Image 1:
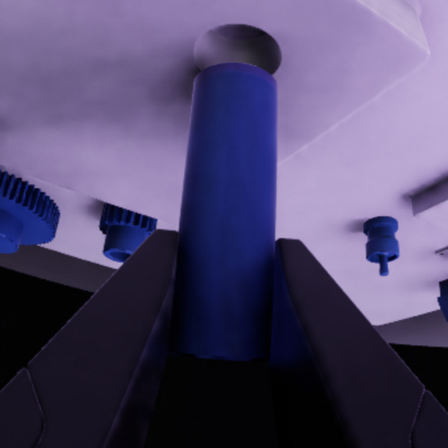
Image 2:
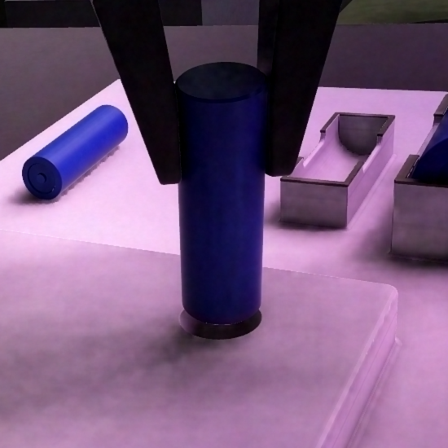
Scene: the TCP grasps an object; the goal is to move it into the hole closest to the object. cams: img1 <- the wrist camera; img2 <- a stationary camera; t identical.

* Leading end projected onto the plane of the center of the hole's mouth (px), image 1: (237, 65)
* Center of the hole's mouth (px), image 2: (220, 317)
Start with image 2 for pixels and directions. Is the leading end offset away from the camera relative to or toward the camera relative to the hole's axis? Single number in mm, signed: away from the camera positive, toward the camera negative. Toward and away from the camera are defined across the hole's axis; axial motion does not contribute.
-2.3
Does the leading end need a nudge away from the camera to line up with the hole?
Yes
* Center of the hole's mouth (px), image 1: (237, 57)
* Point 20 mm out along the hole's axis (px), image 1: (231, 142)
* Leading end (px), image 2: (221, 301)
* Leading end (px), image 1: (235, 84)
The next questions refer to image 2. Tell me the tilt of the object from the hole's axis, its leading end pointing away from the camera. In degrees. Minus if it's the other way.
+8
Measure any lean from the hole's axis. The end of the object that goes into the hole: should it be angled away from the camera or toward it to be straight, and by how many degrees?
Toward the camera, 8°
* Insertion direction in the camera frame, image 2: [0.14, 0.87, 0.47]
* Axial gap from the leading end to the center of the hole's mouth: 5.1 mm
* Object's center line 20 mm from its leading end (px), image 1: (229, 183)
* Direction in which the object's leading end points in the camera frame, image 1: [0.08, -0.89, 0.44]
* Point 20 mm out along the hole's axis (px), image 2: (216, 232)
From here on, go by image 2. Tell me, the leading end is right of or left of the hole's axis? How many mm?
0.4 mm right
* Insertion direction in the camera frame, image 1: [0.09, -0.82, 0.56]
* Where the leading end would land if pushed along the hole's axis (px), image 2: (222, 322)
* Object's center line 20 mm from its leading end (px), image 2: (220, 220)
